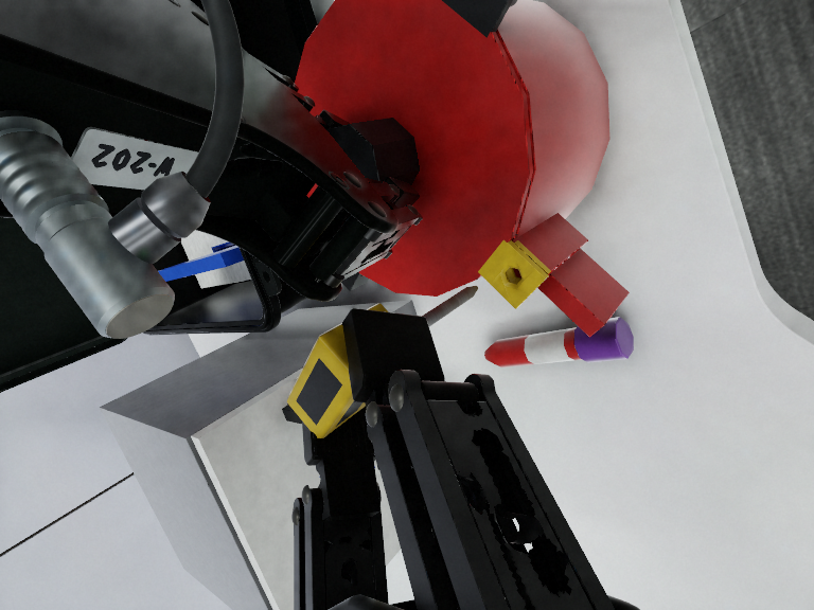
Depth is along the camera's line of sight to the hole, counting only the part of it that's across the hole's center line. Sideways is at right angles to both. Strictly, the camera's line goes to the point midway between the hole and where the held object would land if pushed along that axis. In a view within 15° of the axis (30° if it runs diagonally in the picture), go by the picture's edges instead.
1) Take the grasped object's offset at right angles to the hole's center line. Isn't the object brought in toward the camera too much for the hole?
No
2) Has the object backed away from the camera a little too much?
Yes
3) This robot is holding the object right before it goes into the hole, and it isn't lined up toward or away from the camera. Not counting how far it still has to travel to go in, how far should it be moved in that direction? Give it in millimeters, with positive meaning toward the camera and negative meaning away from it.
+4 mm
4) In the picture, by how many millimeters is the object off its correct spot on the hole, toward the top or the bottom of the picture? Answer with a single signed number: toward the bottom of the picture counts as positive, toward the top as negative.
-4 mm
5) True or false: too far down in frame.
False
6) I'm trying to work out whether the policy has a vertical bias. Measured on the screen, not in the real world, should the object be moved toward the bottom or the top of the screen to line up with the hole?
Bottom
